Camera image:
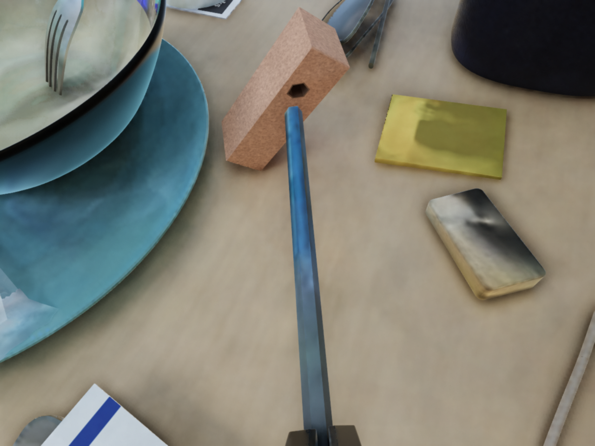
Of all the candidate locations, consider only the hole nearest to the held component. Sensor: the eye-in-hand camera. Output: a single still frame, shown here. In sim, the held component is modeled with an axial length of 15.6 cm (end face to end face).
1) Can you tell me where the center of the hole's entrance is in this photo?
(298,90)

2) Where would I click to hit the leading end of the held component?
(293,111)

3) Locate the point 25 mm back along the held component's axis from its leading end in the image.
(296,153)

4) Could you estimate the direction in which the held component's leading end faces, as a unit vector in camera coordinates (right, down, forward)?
[-0.06, -0.83, 0.56]

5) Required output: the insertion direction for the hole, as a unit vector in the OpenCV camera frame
[-0.18, -0.83, 0.52]

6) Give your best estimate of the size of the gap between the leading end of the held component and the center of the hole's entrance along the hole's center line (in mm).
20.7 mm

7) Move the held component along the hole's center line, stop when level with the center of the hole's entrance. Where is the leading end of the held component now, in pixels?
(285,80)

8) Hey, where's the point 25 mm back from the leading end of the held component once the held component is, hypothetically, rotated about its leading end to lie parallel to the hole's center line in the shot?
(304,154)

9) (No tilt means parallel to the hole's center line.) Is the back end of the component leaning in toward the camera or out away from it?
toward

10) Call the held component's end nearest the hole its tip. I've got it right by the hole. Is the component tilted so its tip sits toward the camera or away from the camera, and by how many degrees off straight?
Tip away from the camera, 4°

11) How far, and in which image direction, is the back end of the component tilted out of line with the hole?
6° to the left

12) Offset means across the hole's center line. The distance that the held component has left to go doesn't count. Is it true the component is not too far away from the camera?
Yes
